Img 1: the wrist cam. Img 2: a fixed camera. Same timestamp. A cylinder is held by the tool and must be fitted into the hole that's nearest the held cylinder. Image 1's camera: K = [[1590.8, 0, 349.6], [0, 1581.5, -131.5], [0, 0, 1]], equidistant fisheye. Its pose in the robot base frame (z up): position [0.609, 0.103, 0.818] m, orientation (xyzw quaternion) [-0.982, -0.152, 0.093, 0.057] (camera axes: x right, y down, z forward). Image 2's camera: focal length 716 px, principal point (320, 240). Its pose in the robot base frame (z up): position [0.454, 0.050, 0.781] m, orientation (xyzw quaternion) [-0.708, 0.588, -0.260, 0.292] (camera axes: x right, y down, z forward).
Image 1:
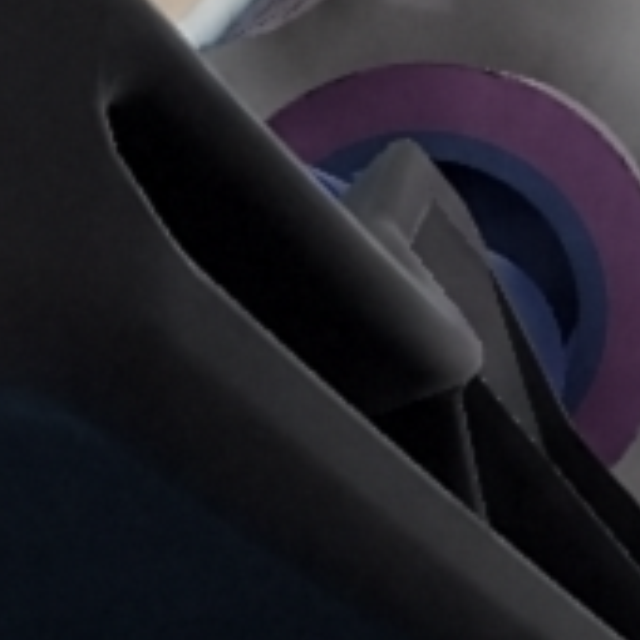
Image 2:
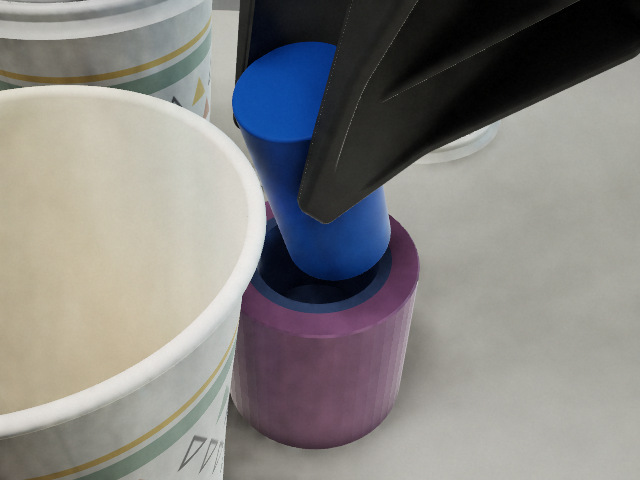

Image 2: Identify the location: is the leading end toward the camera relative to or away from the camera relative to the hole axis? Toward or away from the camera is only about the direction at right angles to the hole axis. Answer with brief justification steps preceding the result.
Leading end at (338, 235), hole at (318, 256)
Gap along the axis ≈ 5.6 mm
Pushed straight in, it lands at (337, 249)
Its miss has a component of 7.8 px away from the camera
Scale that way ≈ 2.46 px/mm
Offset = 7.8 / 2.46 = 3.2 mm
=> away
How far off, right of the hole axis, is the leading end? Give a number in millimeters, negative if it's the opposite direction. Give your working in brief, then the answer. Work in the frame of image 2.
Leading end at (338, 235), hole at (318, 256)
Gap along the axis ≈ 5.6 mm
Pushed straight in, it lands at (337, 249)
Its miss has a component of 19.2 px right
Scale that way ≈ 3.48 px/mm
Offset = 19.2 / 3.48 = 5.5 mm
=> +5.5
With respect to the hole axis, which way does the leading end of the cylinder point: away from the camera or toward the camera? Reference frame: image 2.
away
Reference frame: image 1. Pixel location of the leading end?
(435, 368)
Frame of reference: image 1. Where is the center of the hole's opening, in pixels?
(423, 309)
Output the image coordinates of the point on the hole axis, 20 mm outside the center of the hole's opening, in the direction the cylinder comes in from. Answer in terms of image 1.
(399, 335)
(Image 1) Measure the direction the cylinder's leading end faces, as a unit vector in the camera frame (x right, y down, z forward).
[0.35, 0.35, 0.87]
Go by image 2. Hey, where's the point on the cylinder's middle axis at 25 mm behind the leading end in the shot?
(323, 182)
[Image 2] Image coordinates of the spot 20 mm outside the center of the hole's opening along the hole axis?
(319, 203)
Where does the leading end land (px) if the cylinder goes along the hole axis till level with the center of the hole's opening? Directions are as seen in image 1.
(441, 360)
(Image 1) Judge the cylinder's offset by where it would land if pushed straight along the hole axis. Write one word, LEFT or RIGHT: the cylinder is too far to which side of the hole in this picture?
RIGHT
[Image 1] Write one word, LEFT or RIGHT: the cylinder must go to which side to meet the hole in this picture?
LEFT
